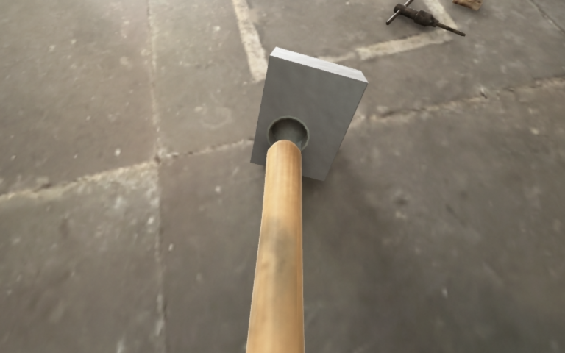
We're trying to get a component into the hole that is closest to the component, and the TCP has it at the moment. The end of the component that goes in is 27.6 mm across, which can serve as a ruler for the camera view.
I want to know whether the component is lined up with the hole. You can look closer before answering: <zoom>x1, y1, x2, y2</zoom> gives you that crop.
<zoom>220, 110, 410, 300</zoom>
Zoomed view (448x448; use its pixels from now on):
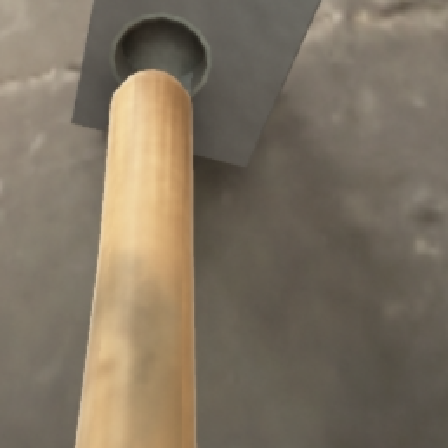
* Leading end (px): [151, 93]
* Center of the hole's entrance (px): [160, 61]
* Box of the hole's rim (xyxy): [114, 17, 206, 101]
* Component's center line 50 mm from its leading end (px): [152, 207]
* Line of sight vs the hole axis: 28 degrees
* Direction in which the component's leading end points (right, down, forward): [0.00, -0.74, 0.67]
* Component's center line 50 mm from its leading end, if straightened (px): [133, 184]
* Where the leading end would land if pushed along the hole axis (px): [152, 88]
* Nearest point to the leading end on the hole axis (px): [159, 66]
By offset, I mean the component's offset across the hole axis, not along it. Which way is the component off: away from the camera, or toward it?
away
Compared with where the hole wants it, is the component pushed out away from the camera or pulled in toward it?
Pushed out
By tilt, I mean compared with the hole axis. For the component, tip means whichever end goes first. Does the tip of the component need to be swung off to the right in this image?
Yes.
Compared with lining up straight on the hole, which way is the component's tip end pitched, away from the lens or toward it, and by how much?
Toward the lens, 10°
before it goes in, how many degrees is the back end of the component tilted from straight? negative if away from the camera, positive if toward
-10°
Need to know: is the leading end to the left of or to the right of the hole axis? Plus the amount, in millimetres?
Left, 0.9 mm
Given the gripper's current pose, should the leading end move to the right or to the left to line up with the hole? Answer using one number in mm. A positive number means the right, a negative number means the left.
0.9
